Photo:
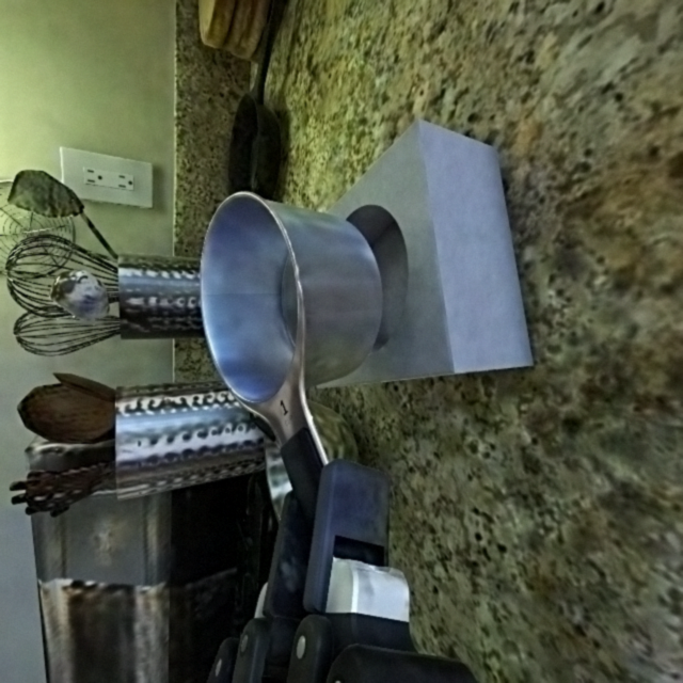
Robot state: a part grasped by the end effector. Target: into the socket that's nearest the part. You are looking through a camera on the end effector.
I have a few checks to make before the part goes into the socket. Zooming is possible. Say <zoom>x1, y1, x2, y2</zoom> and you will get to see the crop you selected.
<zoom>130, 100, 540, 510</zoom>
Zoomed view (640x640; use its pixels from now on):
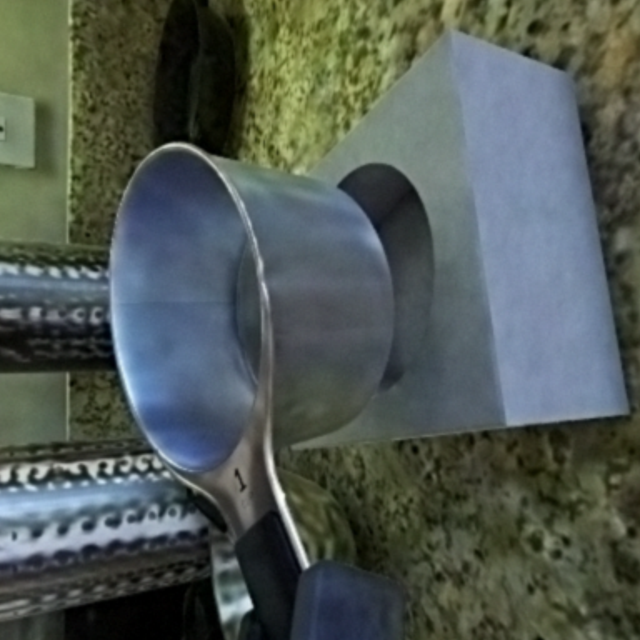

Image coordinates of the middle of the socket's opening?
(358, 284)

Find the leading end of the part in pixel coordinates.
(304, 310)

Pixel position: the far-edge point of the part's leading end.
(237, 306)

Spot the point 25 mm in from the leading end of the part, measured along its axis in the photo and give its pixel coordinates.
(238, 313)

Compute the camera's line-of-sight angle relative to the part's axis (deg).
51

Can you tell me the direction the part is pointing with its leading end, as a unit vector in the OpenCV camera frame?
[0.74, -0.11, 0.66]

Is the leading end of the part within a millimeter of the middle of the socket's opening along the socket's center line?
no

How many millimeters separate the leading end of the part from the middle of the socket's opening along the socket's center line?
29 mm

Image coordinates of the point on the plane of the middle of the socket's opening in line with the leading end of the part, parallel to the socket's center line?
(377, 313)

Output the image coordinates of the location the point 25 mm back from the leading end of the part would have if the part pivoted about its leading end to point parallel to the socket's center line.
(230, 307)

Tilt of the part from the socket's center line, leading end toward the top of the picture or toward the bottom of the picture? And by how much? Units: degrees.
3° up

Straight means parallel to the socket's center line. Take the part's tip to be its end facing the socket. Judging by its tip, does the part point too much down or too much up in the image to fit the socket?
up

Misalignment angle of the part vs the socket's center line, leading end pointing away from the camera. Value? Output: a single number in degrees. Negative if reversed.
12

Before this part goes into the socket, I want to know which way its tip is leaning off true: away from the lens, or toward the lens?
Away from the lens

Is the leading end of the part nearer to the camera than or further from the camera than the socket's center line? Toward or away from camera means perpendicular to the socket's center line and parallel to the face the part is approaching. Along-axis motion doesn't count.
nearer

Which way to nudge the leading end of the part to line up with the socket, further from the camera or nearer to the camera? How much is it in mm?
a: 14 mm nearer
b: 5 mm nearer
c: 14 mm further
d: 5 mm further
c
